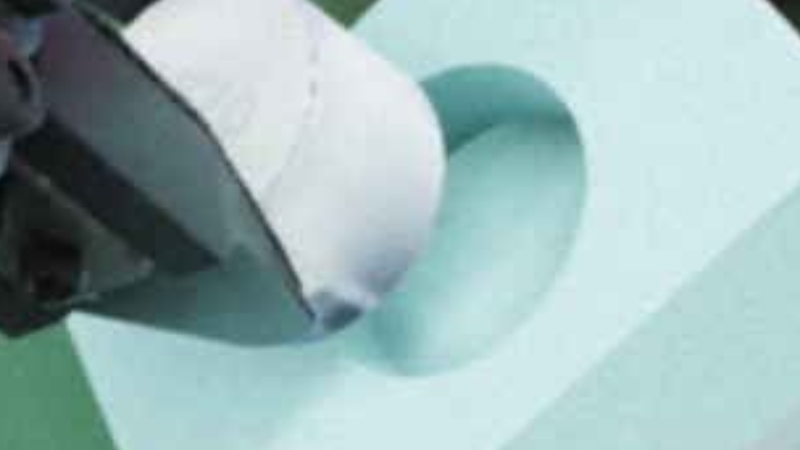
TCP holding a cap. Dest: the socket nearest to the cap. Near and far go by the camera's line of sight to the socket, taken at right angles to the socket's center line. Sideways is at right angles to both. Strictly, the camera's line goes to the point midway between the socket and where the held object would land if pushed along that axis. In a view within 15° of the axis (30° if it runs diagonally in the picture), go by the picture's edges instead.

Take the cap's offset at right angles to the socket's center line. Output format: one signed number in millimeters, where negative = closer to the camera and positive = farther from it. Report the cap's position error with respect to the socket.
10

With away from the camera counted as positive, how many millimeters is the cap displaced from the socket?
10 mm

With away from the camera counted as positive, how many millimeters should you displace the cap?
-10 mm

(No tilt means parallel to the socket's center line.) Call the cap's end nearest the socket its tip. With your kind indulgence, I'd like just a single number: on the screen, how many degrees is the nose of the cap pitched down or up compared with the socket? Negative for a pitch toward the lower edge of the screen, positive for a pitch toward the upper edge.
-2°

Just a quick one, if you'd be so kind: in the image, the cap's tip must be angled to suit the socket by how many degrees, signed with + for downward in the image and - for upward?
-2°

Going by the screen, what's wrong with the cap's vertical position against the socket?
It's low

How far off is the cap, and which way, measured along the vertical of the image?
6 mm toward the bottom

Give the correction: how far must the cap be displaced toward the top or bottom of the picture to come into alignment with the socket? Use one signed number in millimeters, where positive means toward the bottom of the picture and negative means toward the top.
-6 mm

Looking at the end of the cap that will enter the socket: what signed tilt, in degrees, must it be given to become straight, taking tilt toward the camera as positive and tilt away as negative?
2°
